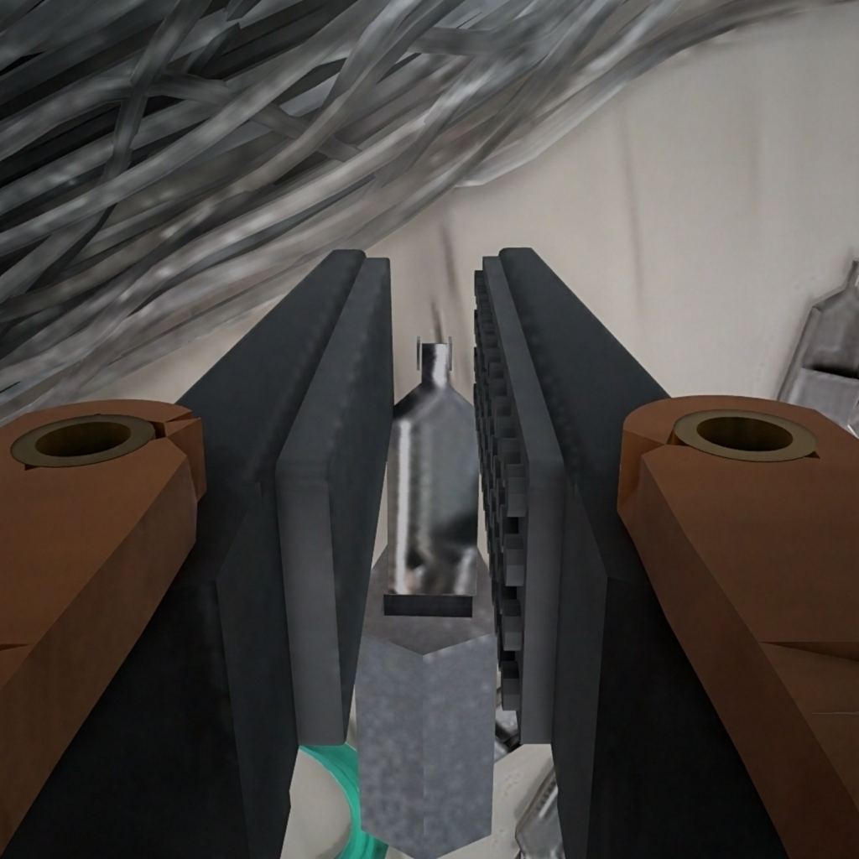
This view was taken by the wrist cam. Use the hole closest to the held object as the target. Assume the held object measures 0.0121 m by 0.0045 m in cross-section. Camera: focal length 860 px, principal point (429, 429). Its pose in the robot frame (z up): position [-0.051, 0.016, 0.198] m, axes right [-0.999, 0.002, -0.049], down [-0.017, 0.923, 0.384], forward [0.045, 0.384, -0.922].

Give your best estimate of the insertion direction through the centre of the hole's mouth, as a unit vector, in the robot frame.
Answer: [0.00, 1.00, 0.00]
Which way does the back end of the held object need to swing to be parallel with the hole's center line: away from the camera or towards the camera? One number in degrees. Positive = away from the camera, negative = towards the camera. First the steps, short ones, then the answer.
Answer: Leading end at (432, 586)
30 mm back along its center line: (434, 378)
If it were straight, that would be at (431, 383)
The difference has a component of 5.8 px away from the camera
At about 2.61 px/mm, that's 5.8 / 2.61 = 2.2 mm
Its back end leans asin(2.2 / 30) = 4° that way, so its leading end points towards the camera
Answer: -4
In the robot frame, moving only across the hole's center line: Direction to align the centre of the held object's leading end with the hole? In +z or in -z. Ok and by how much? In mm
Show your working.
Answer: Move right ≈ -0.7 mm, along [-1.00, 0.00, -0.05]
Move away from the camera ≈ -0.5 mm, along [0.05, 0.00, -1.00]
z: -0.7 × -0.05 + -0.5 × -1.0 = 0.5 mm
Answer: 0.5 mm +z
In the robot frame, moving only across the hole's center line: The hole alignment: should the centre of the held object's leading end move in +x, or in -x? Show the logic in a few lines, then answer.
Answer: Move right ≈ -0.7 mm, along [-1.00, 0.00, -0.05]
Move away from the camera ≈ -0.5 mm, along [0.05, 0.00, -1.00]
x: -0.7 × -1.0 + -0.5 × 0.05 = 0.7 mm
Answer: +x
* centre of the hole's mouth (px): (427, 605)
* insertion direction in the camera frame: [0.00, 0.92, 0.38]
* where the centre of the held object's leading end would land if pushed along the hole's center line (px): (432, 603)
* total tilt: 4 deg
